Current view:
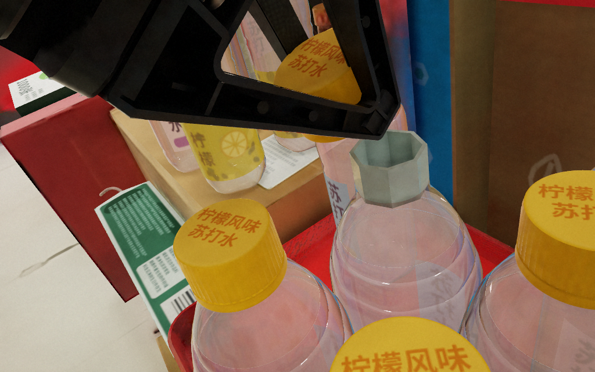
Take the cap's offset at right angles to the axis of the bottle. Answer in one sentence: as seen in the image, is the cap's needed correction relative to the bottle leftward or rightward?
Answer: Its needed correction is rightward.
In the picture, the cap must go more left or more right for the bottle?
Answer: More right
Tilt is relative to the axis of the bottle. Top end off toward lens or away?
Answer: toward
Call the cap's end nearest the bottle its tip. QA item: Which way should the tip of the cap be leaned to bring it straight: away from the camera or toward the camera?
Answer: The tip should be leaned 11.3° toward the camera.
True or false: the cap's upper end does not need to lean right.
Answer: false
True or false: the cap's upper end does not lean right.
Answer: true
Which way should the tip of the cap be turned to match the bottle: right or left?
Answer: Left
